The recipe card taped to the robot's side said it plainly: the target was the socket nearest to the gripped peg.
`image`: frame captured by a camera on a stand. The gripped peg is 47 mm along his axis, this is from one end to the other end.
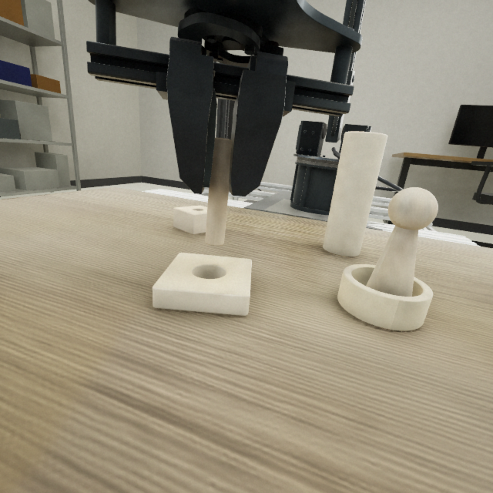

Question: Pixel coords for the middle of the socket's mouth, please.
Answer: [209, 270]
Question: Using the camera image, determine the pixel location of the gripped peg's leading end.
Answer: [214, 243]
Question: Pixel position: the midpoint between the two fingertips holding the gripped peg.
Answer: [218, 191]
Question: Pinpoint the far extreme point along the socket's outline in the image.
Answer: [209, 264]
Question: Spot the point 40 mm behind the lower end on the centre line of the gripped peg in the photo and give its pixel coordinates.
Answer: [221, 154]
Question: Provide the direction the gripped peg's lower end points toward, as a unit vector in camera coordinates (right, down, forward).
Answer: [-0.11, 0.96, 0.26]
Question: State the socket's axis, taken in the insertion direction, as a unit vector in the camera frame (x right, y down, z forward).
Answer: [-0.09, 0.94, 0.32]
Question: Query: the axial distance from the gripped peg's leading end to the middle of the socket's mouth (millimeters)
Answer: 17.0 mm
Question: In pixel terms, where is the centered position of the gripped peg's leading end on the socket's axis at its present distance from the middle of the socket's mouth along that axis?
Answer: [210, 239]
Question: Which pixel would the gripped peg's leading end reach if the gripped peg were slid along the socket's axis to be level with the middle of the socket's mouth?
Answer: [212, 276]
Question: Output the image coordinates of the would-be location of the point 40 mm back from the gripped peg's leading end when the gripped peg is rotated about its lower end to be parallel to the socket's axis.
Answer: [219, 154]
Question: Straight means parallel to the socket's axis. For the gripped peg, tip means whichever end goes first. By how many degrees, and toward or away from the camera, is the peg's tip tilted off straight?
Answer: 4 degrees, toward the camera.
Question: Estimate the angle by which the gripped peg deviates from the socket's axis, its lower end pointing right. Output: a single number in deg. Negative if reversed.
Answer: -1
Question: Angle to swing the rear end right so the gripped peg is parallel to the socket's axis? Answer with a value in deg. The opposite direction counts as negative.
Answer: -1
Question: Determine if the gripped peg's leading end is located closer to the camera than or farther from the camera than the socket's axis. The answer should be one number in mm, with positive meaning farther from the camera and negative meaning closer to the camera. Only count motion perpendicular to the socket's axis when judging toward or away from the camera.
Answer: -6.7
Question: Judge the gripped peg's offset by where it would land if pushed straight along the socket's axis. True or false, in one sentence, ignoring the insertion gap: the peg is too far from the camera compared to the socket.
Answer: False, it is not too far from the camera.
